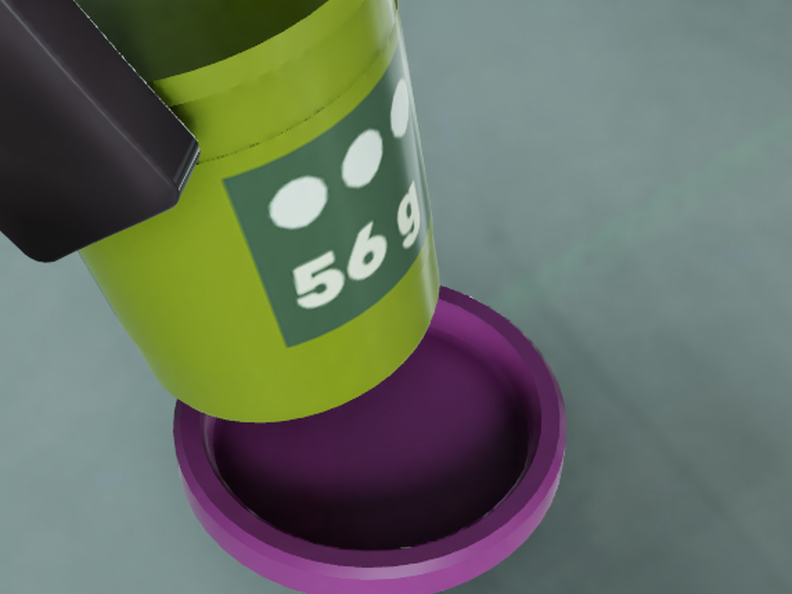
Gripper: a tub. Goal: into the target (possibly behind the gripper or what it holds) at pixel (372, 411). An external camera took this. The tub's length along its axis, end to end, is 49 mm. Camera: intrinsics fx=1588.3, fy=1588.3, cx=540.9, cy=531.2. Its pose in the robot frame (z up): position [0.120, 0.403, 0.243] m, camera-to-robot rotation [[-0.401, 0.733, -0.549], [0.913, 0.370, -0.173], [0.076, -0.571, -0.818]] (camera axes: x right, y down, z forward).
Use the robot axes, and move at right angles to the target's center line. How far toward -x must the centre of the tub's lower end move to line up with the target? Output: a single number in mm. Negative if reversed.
0
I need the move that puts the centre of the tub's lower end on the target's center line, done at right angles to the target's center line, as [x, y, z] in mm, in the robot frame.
[0.3, 10.7, 0.0]
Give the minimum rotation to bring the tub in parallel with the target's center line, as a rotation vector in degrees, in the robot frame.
[-14, -2, 0]
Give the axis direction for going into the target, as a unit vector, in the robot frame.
[0.00, 0.00, -1.00]
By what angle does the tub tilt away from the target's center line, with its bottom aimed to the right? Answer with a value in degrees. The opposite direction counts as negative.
13.1
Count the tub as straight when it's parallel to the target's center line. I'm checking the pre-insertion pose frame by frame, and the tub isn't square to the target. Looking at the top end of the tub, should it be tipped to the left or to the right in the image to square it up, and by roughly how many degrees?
To the right, about 13.1°
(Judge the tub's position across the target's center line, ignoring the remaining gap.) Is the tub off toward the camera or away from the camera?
away from the camera
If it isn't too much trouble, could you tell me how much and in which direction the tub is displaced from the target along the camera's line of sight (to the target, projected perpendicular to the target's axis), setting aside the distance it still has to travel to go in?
6 mm away from the camera
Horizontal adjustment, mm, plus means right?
9 mm
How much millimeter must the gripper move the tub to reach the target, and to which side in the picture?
9 mm to the right
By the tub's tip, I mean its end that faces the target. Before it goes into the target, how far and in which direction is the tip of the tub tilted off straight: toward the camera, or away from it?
5.2° toward the camera
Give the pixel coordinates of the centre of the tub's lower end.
(294, 314)
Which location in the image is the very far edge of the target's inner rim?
(364, 289)
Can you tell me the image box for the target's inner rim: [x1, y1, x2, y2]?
[203, 291, 536, 547]
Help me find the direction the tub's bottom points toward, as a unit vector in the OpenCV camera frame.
[0.16, 0.62, 0.77]
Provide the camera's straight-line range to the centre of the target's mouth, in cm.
20.5 cm
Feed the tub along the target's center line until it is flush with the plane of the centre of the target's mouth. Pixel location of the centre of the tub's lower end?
(299, 380)
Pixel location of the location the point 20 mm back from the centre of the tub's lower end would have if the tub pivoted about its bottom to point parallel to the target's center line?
(285, 194)
